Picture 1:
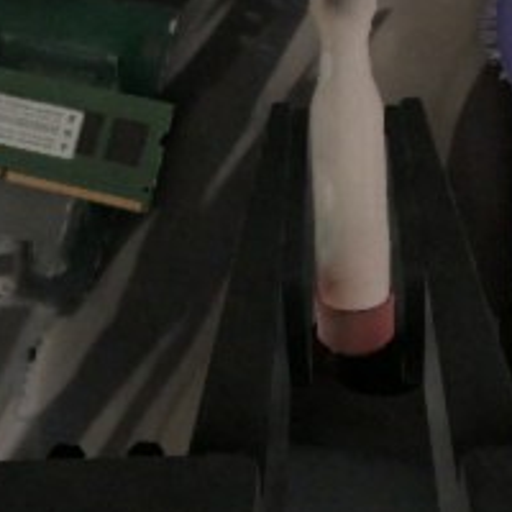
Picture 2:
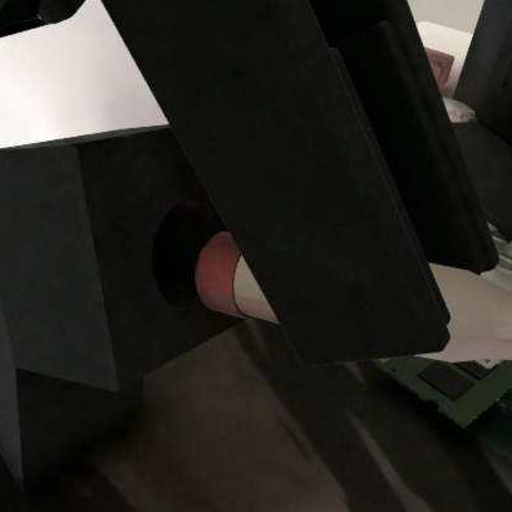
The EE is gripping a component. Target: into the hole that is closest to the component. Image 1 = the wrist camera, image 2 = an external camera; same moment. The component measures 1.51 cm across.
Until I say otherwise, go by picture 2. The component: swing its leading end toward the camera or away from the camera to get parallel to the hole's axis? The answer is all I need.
away
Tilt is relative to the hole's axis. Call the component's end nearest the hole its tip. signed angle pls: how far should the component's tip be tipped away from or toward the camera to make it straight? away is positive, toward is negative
+4°
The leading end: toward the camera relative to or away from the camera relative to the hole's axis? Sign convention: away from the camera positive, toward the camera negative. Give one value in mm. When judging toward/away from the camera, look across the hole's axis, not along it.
6.3
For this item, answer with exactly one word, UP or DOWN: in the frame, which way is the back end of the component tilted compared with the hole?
DOWN
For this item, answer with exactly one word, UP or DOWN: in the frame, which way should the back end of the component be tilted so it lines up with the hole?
UP
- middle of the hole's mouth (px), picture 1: (380,358)
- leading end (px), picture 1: (355,338)
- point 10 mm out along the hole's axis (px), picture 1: (379,310)
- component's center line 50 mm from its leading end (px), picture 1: (345,82)
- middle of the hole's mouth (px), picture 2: (190,256)
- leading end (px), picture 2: (214,269)
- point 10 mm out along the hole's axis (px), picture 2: (234,259)
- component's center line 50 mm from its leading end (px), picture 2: (491,322)
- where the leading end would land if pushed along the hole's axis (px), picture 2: (211,269)
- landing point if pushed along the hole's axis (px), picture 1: (355,341)
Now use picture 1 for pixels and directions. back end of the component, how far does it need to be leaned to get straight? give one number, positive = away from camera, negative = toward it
-7°
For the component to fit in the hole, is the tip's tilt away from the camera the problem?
No
